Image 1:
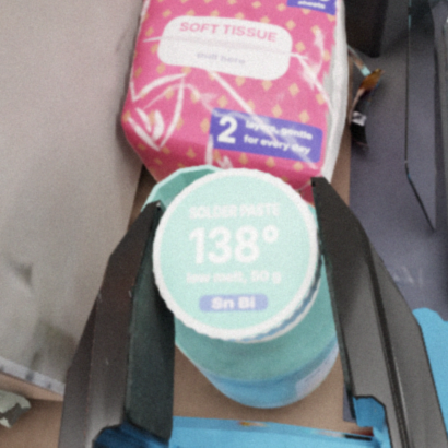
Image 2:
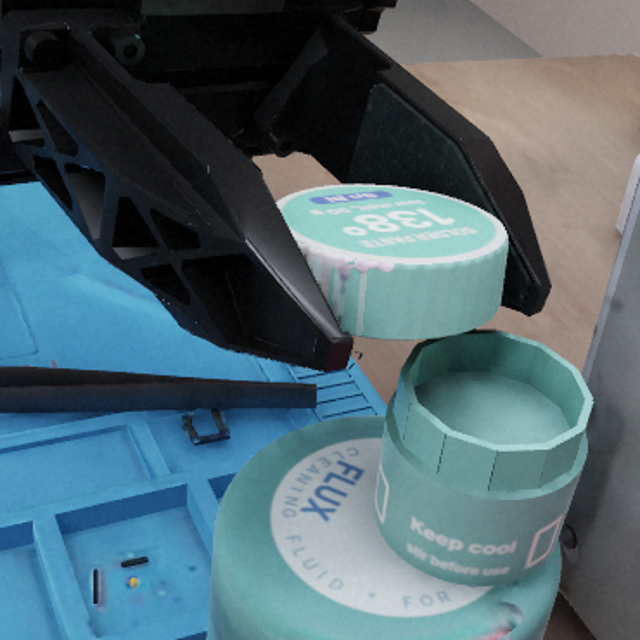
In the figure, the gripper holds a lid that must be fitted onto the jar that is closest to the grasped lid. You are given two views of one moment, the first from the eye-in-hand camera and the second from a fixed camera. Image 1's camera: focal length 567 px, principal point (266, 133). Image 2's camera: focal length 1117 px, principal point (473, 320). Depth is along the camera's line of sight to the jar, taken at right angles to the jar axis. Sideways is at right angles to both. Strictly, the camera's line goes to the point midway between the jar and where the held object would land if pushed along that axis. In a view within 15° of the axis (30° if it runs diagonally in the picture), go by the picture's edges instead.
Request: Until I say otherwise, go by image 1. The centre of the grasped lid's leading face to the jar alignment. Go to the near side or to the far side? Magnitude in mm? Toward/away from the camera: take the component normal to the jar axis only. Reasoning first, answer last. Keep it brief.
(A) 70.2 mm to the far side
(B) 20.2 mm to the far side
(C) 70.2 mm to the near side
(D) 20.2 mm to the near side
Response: Image 1: leading end at (243, 257), jar at (197, 216)
Image 2: leading end at (383, 291), jar at (497, 385)
Let g be the gap along the axis, d the offset away from image 1's camera, and s the offset to the right in image 1
s ≈ 7.2 mm
In image 1 it looks -13.3 mm out along the axis: 0.44 g + 0.9 d - 0.05 s = -13.3
In image 2 it looks 10.4 mm out along the axis: 0.8 g - 0.24 d - 0.55 s = 10.4
Solving: g = 11.9 mm, d = -20.2 mm
=> B
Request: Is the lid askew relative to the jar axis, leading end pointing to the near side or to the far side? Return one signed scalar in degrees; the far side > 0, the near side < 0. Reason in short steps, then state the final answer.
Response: Leading end at (243, 257)
10 mm back along its center line: (235, 250)
If it were straight, that would be at (238, 242)
The difference has a component of 6.5 px to the near side
At about 4.2 px/mm, that's 6.5 / 4.2 = 1.5 mm
Its tail end leans asin(1.5 / 10) = 9° that way, so its leading end points to the far side
=> 9
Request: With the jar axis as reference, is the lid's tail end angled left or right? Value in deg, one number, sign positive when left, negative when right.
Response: 8
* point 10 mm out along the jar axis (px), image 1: (191, 200)
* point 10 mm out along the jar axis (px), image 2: (509, 337)
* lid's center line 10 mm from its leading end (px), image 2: (388, 232)
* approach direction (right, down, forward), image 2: [-0.18, 0.81, 0.56]
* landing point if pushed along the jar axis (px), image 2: (373, 350)
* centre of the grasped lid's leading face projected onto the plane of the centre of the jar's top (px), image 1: (248, 273)
